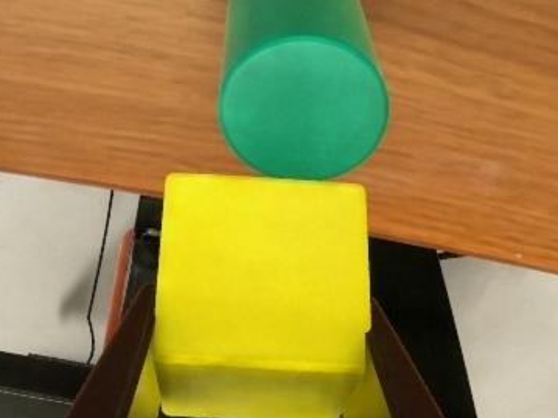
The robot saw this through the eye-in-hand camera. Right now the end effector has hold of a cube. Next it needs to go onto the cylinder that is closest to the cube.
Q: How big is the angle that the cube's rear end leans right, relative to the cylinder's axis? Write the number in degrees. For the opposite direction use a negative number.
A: -3
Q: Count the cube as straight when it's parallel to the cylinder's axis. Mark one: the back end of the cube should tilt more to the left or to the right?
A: right
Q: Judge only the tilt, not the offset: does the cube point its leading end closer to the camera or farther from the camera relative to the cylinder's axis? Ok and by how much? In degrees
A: 25° closer
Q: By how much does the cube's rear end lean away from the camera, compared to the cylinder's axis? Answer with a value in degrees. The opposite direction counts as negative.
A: 25
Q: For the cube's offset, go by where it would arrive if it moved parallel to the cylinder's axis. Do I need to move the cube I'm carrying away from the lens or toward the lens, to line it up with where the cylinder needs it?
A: I need to move it toward the lens.
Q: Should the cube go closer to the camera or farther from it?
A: Closer
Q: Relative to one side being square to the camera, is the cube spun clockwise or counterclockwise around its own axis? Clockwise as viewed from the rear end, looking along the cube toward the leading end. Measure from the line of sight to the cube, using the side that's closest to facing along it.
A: clockwise
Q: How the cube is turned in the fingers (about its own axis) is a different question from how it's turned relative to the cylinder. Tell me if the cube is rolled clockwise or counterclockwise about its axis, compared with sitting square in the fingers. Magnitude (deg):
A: 1° clockwise
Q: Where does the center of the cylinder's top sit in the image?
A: (304, 114)
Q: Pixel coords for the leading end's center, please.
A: (259, 223)
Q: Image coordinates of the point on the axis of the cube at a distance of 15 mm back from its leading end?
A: (256, 310)
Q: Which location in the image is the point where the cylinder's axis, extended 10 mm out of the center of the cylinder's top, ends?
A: (306, 144)
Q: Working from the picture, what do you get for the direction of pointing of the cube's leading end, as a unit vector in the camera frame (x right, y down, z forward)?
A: [0.06, -0.93, 0.35]
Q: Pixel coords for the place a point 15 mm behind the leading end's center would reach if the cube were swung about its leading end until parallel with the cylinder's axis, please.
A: (258, 285)
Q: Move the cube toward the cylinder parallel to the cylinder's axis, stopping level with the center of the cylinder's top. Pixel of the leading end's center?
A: (260, 161)
